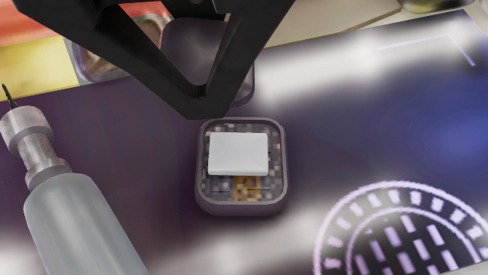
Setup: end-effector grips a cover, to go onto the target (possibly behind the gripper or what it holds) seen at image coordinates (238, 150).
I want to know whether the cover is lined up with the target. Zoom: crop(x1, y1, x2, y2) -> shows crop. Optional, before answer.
crop(100, 0, 360, 260)
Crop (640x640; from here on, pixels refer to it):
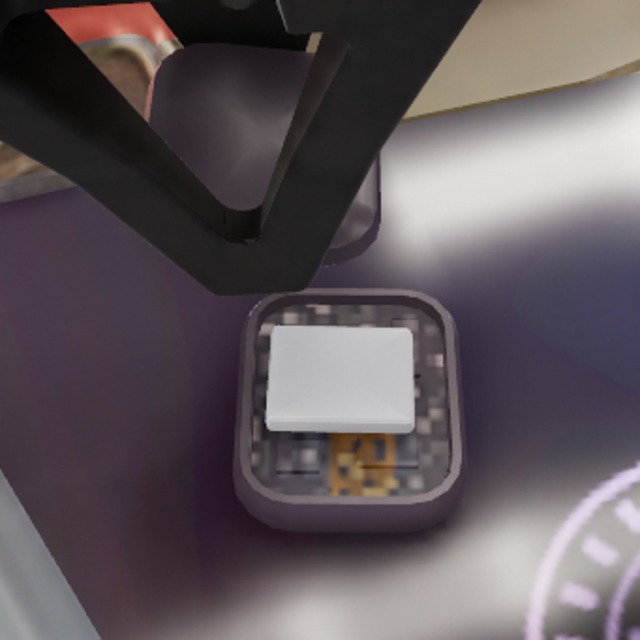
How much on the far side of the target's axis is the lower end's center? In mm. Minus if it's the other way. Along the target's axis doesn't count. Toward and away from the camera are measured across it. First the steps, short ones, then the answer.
Lower end at [261, 155], target at [341, 372]
Gap along the axis ≈ 33.6 mm
Pushed straight on, it lands at [268, 295]
Its miss has a component of 77.7 px further from the camera
Scale that way ≈ 4.75 px/mm
Offset = 77.7 / 4.75 = 16.4 mm
Final answer: +16.4
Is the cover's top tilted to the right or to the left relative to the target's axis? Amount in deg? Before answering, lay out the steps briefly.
Lower end at [261, 155]
10 mm back along its center line: [266, 106]
If it were straight, that would be at [258, 105]
The difference has a component of 7.6 px to the right
At about 6.94 px/mm, that's 7.6 / 6.94 = 1.1 mm
Its top leans asin(1.1 / 10) = 6° that way, so its lower end points to the left
Final answer: Right, 6°
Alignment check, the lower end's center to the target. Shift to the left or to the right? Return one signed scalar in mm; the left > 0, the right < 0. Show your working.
Lower end at [261, 155], target at [341, 372]
Gap along the axis ≈ 33.6 mm
Pushed straight on, it lands at [268, 295]
Its miss has a component of 70.8 px to the left
Scale that way ≈ 5.94 px/mm
Offset = 70.8 / 5.94 = 11.9 mm
Final answer: -11.9
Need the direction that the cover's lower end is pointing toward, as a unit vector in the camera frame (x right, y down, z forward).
[-0.13, 0.59, 0.80]
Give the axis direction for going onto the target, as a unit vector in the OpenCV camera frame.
[-0.02, 0.60, 0.80]
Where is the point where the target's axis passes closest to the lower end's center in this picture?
[344, 236]
